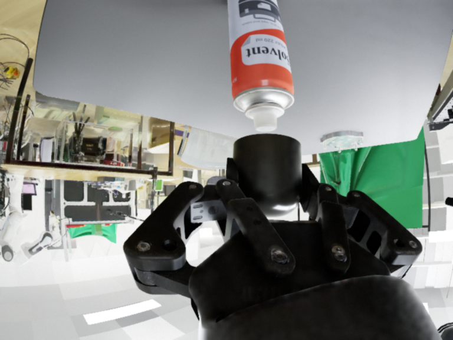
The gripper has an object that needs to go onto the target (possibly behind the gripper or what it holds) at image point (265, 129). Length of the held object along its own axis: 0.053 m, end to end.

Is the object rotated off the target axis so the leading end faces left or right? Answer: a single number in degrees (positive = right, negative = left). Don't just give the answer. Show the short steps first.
Leading end at [267, 146]
50 mm back along its center line: [265, 212]
If it were straight, that would be at [270, 212]
The difference has a component of 4.3 px left
At about 1.36 px/mm, that's 4.3 / 1.36 = 3.2 mm
Its back end leans asin(3.2 / 50) = 4° that way, so its leading end points right
Final answer: 4
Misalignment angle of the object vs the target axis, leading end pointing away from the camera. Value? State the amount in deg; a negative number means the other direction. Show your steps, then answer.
If it were straight, the object would be seen about 78° from end-on
It's seen about 70° from end-on
Its back end leans 78 - 70 = 8° toward the camera, so its leading end points away from the camera
Final answer: 8
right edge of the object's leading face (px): [300, 147]
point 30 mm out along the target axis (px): [268, 166]
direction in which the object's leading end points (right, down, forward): [0.06, -0.97, 0.23]
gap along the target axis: 15.2 mm
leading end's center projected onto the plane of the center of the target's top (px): [266, 127]
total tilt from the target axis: 9°
